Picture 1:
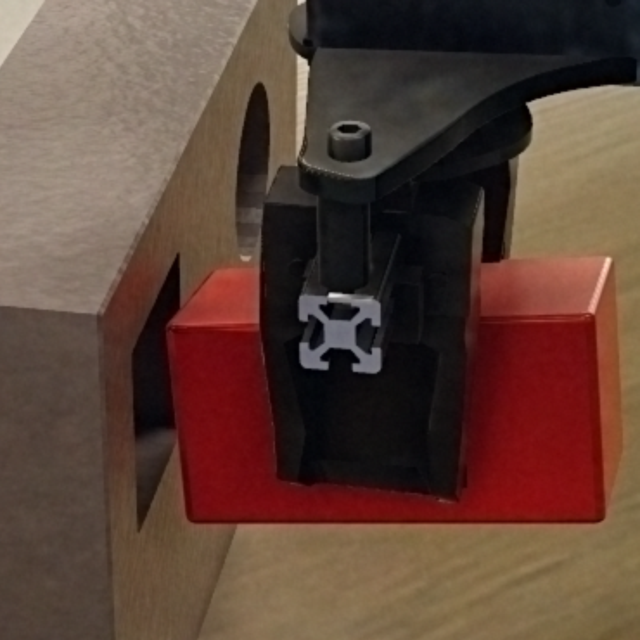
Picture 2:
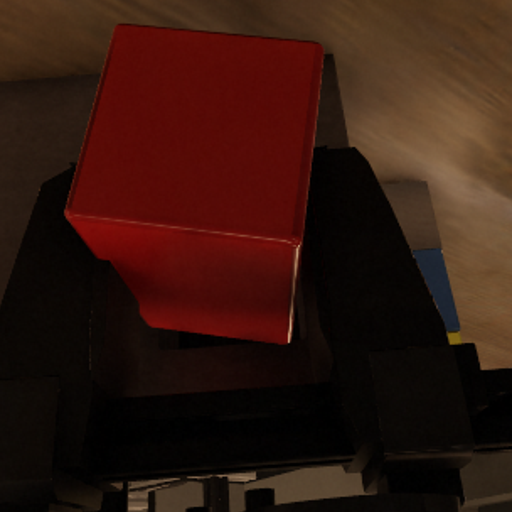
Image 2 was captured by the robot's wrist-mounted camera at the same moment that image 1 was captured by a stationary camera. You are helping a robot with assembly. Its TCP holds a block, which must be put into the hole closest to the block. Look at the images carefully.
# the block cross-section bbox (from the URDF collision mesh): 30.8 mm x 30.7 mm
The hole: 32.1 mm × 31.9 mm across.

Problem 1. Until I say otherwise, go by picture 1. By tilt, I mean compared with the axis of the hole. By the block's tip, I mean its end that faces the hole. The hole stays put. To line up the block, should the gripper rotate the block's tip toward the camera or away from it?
Rotate the tip 5° toward the camera.
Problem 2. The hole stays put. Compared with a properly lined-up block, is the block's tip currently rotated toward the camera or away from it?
The tip is rotated 5° away from the camera.
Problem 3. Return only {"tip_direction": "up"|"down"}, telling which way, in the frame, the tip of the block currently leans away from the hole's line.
{"tip_direction": "down"}
